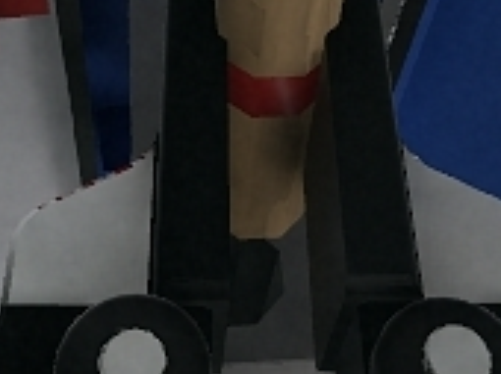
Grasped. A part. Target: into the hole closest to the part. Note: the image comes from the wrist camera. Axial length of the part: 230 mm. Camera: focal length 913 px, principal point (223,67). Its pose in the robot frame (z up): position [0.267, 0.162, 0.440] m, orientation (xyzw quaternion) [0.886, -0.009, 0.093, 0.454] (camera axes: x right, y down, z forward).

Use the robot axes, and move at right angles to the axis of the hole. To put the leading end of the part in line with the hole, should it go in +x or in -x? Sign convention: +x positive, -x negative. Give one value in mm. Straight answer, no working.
-2.9
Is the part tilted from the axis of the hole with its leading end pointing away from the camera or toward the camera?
Toward
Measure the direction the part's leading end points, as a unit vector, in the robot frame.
[0.00, -0.99, 0.15]
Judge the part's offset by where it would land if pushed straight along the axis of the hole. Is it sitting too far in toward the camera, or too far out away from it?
Too far out away from it
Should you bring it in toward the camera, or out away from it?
In toward the camera
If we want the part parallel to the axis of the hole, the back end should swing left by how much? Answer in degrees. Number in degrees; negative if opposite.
-3
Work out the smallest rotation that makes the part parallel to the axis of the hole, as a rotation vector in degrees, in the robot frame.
[9, 0, 0]
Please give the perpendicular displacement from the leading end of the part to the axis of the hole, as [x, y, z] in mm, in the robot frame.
[-2.9, 0.0, 3.5]
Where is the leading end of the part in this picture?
(254,201)
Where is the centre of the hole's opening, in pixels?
(228,273)
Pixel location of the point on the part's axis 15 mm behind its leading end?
(262,123)
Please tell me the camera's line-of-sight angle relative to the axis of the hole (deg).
24
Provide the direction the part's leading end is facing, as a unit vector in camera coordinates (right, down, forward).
[-0.04, 0.70, 0.71]
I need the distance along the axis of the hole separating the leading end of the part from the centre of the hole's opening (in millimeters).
13.4
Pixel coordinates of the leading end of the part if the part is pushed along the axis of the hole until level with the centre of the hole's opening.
(245,247)
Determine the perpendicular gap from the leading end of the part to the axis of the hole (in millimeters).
4.6
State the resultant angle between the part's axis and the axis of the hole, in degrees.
9
